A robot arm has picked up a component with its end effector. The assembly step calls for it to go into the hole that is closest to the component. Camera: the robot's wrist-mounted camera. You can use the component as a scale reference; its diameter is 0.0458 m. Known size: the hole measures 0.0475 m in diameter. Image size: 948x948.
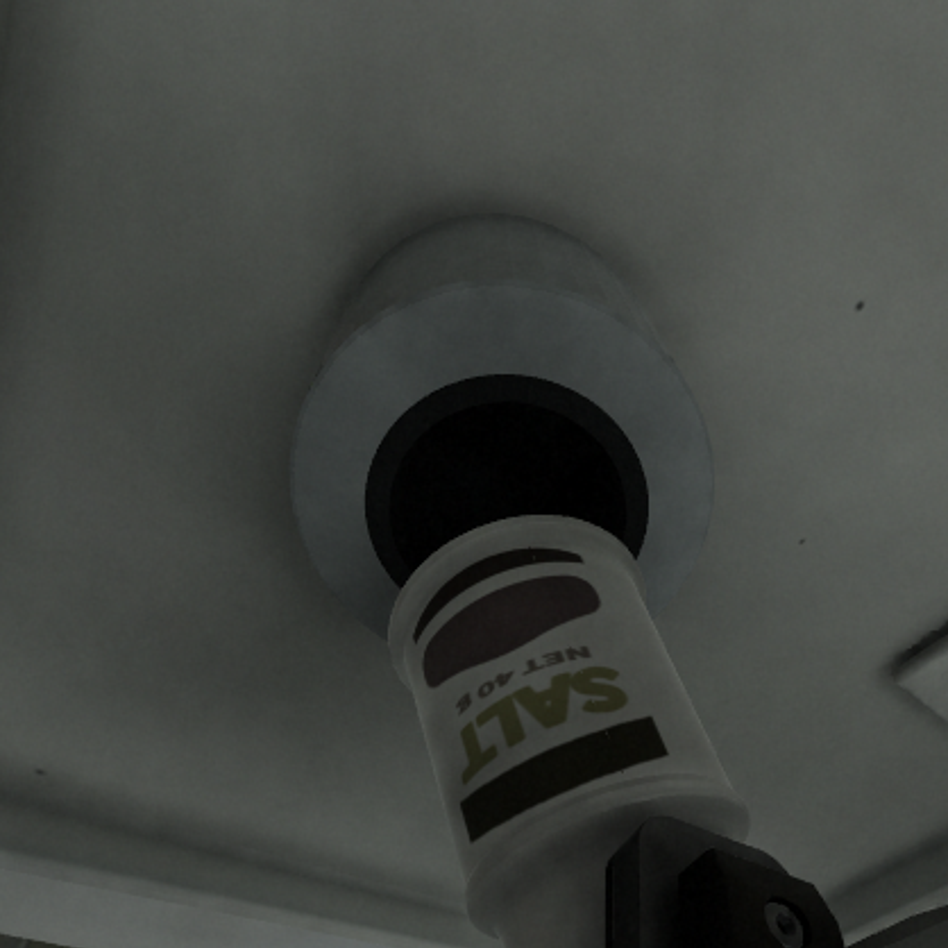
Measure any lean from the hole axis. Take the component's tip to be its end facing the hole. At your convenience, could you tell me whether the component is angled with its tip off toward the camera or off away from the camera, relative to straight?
Toward
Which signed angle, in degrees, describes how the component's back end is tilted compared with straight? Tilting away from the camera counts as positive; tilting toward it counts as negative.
+6°
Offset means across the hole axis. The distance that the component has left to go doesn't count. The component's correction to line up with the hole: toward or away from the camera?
Toward
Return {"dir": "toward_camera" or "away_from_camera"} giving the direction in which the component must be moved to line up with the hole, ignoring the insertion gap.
{"dir": "toward_camera"}
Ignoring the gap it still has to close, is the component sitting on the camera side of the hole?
No
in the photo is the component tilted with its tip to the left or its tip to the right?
left
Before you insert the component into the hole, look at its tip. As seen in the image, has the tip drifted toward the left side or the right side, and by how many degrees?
The left side, 12 degrees
